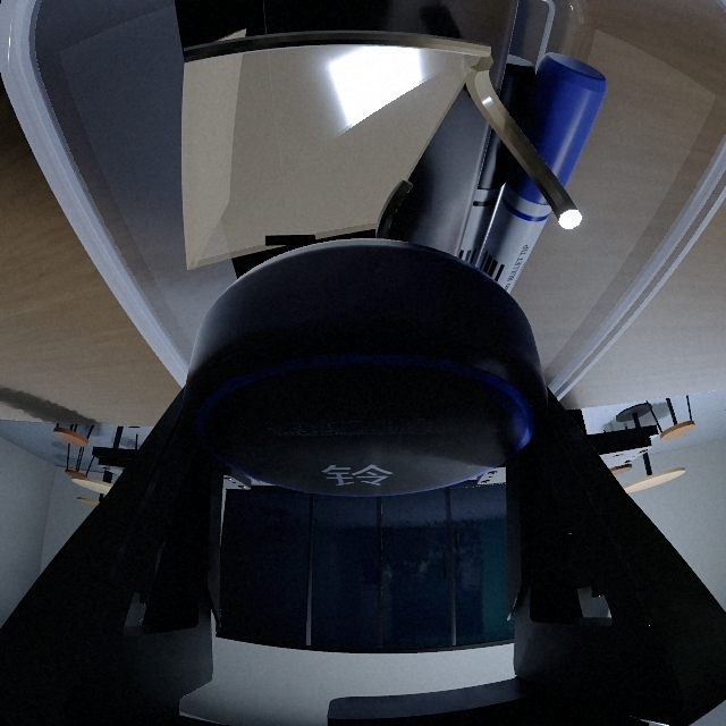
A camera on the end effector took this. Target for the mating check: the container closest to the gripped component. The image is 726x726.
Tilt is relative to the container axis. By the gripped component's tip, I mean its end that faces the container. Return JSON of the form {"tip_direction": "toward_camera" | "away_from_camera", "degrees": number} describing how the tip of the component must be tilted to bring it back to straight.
{"tip_direction": "toward_camera", "degrees": 2.6}
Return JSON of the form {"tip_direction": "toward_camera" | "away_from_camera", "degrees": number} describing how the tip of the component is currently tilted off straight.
{"tip_direction": "away_from_camera", "degrees": 2.6}
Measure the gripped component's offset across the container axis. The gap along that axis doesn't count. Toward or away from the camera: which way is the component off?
Toward the camera
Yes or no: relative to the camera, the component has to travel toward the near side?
No
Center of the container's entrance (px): (385, 361)
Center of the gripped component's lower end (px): (365, 372)
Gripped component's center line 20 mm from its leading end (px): (365, 450)
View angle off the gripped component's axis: 57.7°
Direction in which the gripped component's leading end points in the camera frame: [-0.01, -0.83, 0.56]
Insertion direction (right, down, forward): [0.00, -0.86, 0.52]
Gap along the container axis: 3.9 mm
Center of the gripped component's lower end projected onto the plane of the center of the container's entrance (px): (365, 358)
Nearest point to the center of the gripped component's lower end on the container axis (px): (386, 375)
